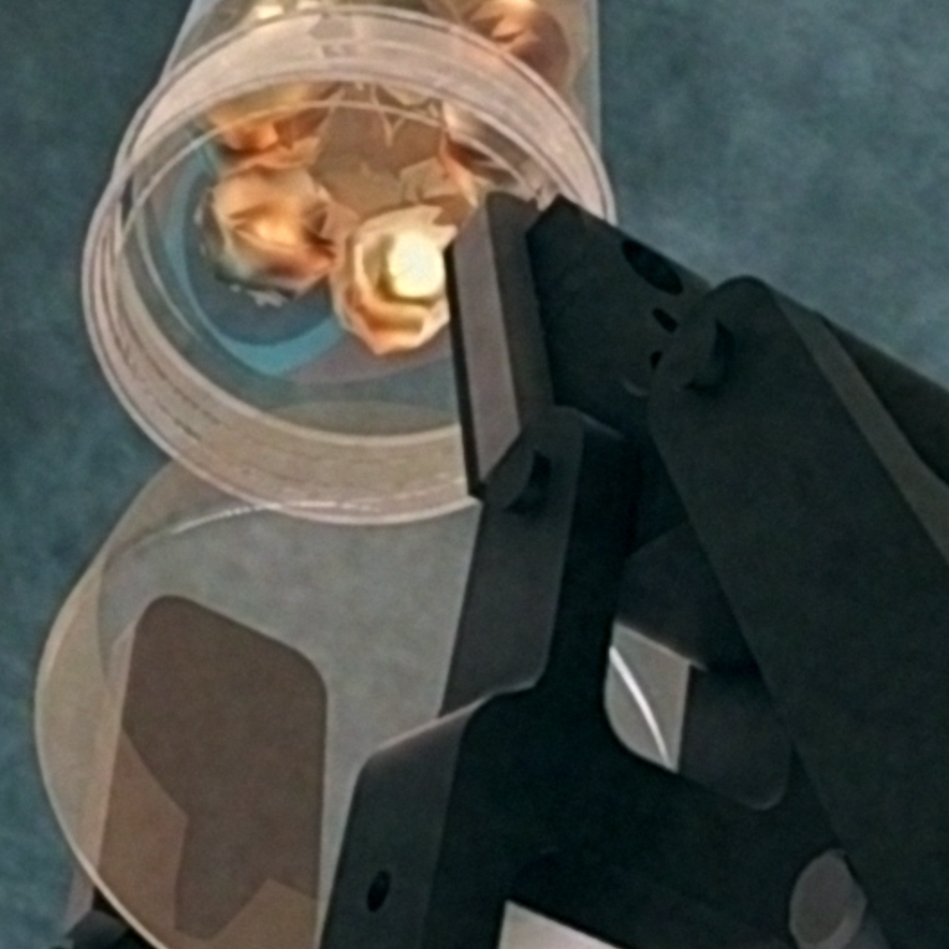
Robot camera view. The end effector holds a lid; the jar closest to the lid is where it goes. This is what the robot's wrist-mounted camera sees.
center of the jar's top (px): (345, 314)
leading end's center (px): (394, 679)
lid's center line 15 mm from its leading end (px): (350, 794)
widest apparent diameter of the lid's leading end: 636 px
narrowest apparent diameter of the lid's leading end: 500 px
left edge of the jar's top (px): (79, 273)
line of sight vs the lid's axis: 39°
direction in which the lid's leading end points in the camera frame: [0.23, -0.39, 0.89]
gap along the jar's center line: 40.7 mm
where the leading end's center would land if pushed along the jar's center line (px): (426, 405)
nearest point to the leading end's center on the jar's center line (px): (295, 576)
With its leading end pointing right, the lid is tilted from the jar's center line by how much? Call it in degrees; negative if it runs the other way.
9
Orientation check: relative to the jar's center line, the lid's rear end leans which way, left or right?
left
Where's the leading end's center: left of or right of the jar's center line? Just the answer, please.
right
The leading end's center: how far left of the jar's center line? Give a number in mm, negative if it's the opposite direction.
-9.7
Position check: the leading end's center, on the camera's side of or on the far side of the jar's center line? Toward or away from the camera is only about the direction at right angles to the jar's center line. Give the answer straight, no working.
far side
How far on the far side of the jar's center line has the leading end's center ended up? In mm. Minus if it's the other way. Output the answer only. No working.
9.7
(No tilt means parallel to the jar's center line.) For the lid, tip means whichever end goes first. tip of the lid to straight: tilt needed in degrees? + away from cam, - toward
-5°
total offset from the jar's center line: 13.7 mm
